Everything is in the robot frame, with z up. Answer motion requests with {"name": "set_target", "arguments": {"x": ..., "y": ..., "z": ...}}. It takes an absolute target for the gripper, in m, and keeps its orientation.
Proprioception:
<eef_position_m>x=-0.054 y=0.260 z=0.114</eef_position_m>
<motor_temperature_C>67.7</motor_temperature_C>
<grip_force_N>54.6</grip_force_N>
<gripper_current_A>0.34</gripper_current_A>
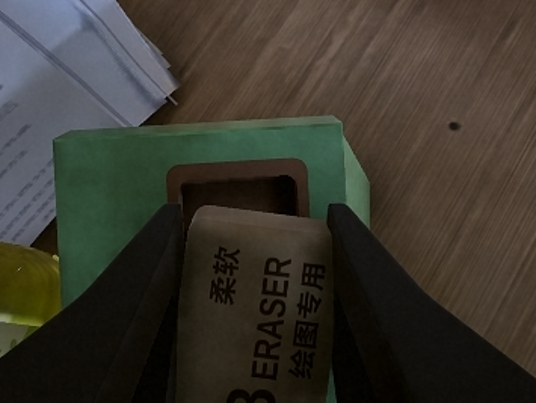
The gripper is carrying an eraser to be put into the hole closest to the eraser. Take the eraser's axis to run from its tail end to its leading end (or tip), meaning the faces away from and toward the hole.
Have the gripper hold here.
{"name": "set_target", "arguments": {"x": -0.054, "y": 0.260, "z": 0.114}}
